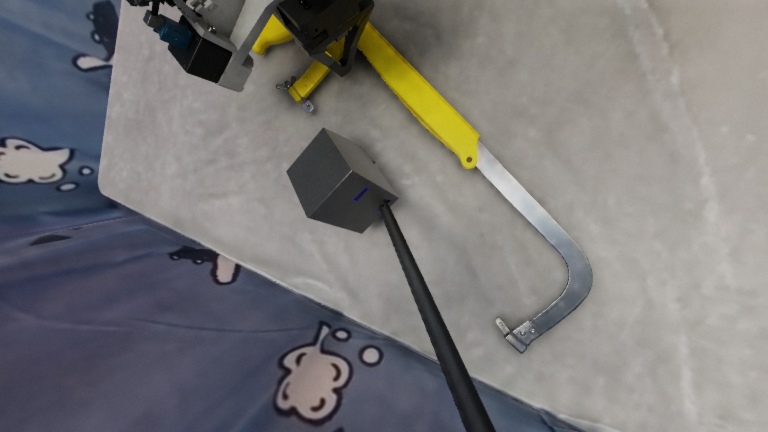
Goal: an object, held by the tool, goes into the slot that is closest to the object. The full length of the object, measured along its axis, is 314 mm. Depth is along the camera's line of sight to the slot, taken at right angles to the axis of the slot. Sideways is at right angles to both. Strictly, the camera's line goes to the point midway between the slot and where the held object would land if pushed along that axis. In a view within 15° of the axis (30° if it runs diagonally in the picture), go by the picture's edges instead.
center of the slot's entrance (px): x=384, y=205
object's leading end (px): x=381, y=201
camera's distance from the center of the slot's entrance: 24.7 cm
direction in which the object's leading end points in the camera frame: [-0.20, -0.49, 0.85]
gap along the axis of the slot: 1 mm
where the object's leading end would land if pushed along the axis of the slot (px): x=381, y=200
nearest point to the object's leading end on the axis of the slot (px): x=384, y=206
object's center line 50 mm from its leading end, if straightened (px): x=411, y=245

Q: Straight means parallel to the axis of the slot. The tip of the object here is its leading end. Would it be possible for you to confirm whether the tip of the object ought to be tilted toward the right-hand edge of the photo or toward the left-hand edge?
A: It ought to be tilted toward the left-hand edge.

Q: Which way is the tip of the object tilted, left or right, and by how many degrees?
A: Right, 5 degrees

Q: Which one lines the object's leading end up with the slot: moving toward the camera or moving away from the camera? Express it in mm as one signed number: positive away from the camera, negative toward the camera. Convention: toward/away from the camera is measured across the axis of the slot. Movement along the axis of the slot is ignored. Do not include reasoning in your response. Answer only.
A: 9

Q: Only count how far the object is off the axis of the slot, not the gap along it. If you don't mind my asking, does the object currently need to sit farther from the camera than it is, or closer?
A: farther

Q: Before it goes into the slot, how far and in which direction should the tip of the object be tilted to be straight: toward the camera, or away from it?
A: 27° toward the camera

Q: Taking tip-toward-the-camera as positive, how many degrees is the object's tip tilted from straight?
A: -27 degrees
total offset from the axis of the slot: 9 mm
